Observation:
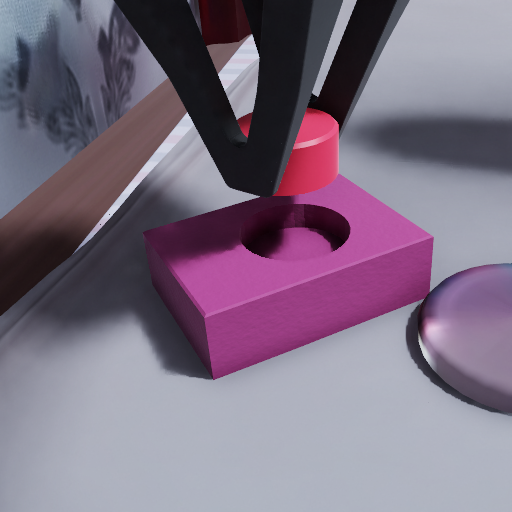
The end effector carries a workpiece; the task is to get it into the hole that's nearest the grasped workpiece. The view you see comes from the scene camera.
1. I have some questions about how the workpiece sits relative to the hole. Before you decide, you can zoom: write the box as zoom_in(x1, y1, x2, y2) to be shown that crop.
zoom_in(190, 80, 420, 310)
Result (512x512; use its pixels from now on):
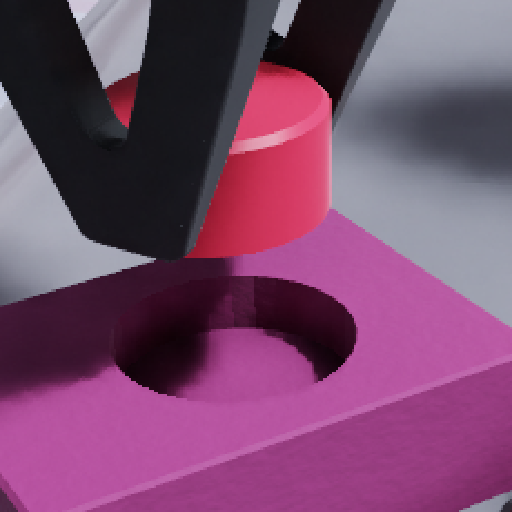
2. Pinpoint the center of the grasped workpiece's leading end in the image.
(212, 204)
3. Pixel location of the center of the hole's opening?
(232, 334)
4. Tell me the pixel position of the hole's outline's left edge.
(108, 341)
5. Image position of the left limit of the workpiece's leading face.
(94, 210)
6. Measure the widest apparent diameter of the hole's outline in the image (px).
248 px
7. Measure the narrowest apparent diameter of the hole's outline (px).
126 px
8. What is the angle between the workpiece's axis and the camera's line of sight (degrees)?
65°
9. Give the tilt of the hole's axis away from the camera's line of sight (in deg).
60°
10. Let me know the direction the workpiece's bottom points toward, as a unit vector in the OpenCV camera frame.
[0.07, 0.84, 0.53]
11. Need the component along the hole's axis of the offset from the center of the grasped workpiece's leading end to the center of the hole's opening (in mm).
15.9 mm
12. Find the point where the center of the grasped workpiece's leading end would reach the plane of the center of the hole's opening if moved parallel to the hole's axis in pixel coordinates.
(218, 313)
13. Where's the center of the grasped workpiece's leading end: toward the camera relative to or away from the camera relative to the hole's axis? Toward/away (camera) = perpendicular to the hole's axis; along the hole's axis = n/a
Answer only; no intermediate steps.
away
